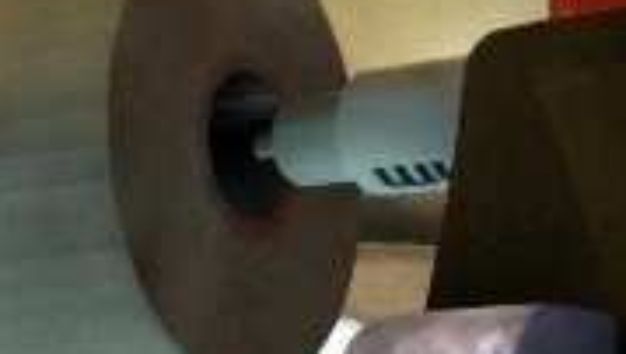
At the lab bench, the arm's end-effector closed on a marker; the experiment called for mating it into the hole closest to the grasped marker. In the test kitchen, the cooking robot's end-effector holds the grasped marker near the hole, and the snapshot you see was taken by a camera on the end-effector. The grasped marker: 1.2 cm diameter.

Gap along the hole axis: 1 mm
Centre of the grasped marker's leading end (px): (255, 146)
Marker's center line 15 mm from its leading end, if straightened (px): (383, 129)

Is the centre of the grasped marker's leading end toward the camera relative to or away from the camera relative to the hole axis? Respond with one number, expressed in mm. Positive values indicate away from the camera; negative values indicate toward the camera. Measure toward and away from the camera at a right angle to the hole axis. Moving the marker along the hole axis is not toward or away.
-1

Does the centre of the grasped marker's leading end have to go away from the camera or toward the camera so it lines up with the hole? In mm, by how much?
1 mm away
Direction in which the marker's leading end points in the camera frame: [-0.75, 0.20, 0.63]

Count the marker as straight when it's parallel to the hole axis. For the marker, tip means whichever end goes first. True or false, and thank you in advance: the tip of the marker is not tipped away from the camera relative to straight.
False

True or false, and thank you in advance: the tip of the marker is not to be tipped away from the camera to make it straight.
True
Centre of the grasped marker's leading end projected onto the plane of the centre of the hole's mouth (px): (245, 148)
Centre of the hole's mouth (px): (250, 145)
